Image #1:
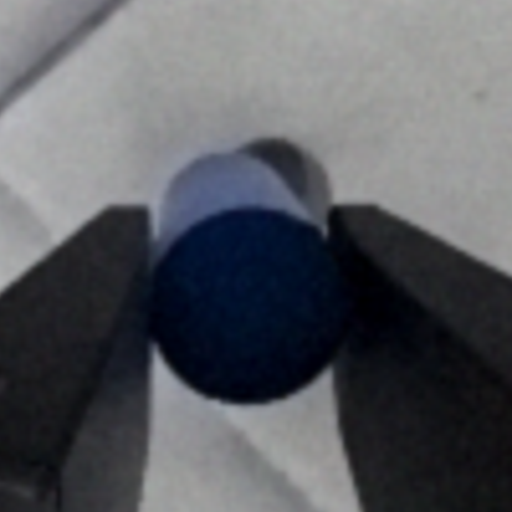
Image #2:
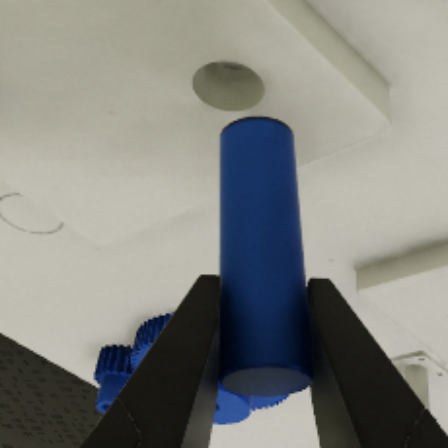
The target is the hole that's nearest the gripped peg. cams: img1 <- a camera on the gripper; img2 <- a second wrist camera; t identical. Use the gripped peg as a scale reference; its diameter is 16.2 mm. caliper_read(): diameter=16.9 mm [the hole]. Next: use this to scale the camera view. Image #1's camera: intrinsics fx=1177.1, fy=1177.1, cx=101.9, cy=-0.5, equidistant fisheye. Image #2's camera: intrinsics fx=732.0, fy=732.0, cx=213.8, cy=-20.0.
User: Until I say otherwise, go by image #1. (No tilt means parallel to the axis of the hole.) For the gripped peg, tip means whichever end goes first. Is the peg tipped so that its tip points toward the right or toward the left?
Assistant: Its tip points toward the right.
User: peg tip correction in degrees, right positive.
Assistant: -8
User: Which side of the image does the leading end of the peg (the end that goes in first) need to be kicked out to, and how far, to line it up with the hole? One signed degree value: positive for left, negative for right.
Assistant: 8°
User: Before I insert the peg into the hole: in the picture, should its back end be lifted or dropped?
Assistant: Dropped
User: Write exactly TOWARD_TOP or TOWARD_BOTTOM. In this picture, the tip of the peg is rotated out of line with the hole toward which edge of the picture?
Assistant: TOWARD_BOTTOM
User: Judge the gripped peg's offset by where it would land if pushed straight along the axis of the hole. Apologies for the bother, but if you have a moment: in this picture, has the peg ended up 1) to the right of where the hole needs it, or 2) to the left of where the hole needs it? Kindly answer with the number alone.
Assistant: 2
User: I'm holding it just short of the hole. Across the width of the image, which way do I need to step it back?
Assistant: To the right.
